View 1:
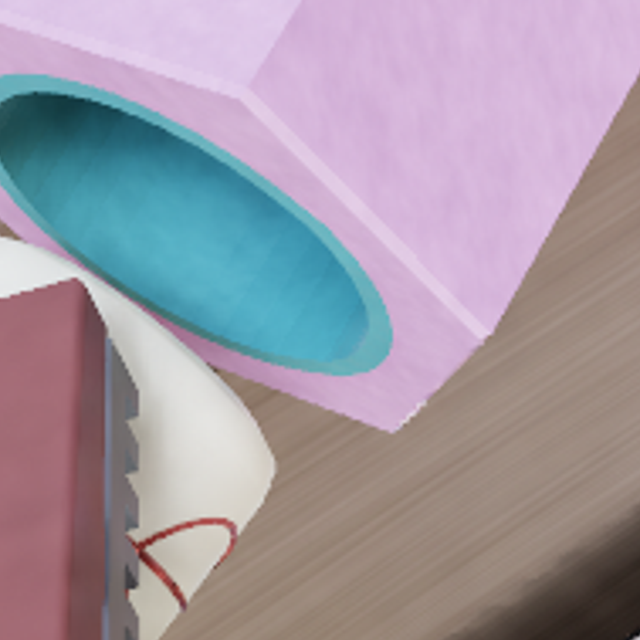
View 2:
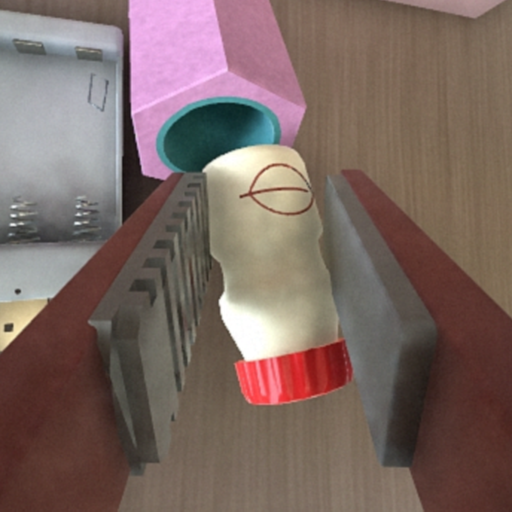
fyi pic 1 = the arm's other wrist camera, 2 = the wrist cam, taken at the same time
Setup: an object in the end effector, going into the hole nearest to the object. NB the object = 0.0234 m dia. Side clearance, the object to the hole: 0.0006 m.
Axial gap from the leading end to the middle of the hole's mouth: 4.9 mm
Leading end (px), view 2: (249, 166)
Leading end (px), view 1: (135, 344)
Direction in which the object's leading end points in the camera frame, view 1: [0.60, -0.79, 0.15]
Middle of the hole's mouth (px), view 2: (220, 144)
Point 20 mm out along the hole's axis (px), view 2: (234, 225)
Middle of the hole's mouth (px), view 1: (177, 233)
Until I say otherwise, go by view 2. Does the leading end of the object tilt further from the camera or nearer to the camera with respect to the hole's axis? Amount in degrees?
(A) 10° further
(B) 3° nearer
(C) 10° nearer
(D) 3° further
C
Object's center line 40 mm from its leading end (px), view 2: (294, 362)
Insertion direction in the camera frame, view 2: [-0.18, -0.84, 0.52]
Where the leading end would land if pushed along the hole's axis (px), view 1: (176, 278)
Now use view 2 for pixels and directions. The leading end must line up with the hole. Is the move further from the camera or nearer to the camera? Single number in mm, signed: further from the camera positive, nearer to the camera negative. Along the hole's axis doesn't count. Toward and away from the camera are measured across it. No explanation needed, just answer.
-3.6
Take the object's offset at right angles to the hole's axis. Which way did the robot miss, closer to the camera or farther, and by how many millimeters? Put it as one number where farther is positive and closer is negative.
+3.6 mm
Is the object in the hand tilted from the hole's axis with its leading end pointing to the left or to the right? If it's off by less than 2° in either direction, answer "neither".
neither
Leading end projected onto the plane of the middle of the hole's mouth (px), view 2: (245, 149)
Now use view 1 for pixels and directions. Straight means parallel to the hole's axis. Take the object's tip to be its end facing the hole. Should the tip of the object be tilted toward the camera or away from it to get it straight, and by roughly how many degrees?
Away from the camera, 8°
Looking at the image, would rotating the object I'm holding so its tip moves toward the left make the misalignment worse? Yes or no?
No
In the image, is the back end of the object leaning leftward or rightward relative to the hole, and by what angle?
Leftward, 6°
